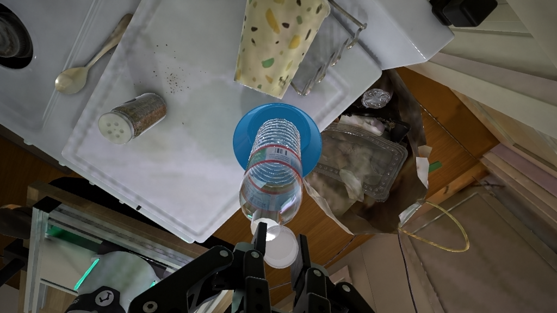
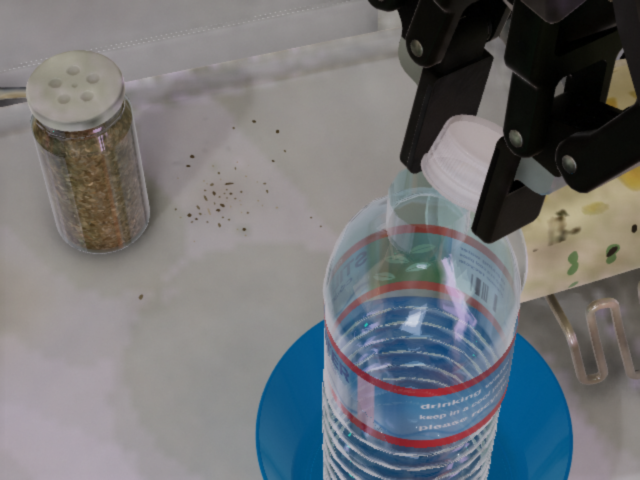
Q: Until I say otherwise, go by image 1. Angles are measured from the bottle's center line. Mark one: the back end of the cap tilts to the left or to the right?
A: right
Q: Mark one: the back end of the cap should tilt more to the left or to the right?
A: left
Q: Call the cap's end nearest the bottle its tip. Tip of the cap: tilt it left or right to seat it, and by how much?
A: Right by 7°
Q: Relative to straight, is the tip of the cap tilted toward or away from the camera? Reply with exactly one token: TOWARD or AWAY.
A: AWAY
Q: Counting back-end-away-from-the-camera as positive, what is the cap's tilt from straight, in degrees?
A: -31 degrees
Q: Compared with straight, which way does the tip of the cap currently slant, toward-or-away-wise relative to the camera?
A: Away from the camera
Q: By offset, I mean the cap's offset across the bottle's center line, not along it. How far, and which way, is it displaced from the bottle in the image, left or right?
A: 11.4 mm right
